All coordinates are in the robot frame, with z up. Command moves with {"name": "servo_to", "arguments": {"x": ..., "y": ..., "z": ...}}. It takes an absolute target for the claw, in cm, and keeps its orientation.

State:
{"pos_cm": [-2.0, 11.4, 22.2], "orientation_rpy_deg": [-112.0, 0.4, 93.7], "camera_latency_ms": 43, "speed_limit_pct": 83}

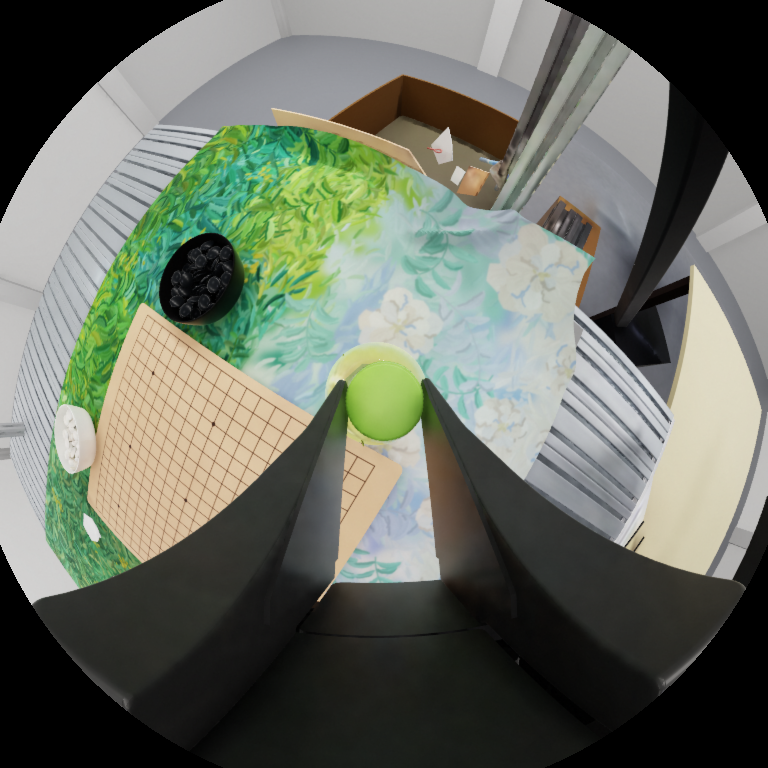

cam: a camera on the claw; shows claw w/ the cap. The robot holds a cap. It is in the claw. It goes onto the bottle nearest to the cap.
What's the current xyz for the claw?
[-2.0, 11.4, 22.2]
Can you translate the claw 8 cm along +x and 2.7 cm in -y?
{"name": "servo_to", "arguments": {"x": 6.0, "y": 8.7, "z": 22.2}}
